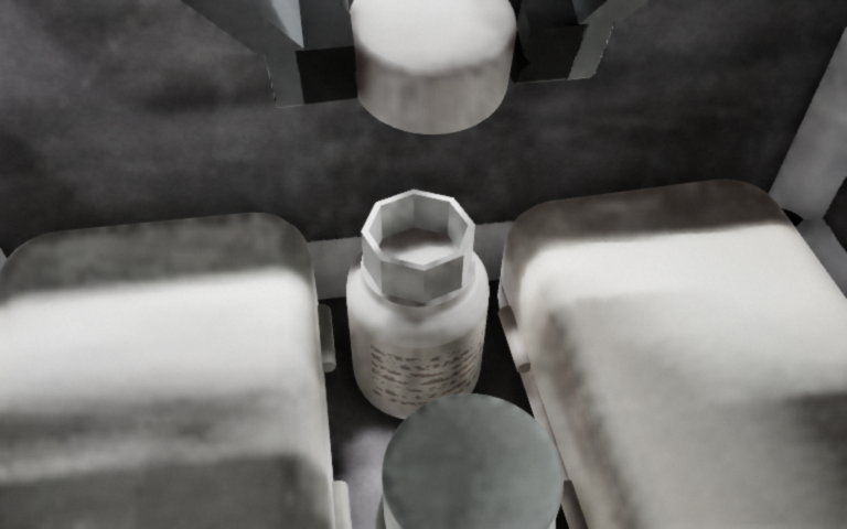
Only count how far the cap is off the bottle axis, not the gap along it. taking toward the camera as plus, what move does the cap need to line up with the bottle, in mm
+7.6 mm
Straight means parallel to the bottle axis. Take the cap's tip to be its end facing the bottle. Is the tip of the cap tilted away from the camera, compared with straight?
Yes
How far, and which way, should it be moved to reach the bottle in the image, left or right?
1.7 mm left
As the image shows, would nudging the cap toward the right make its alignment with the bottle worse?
Yes
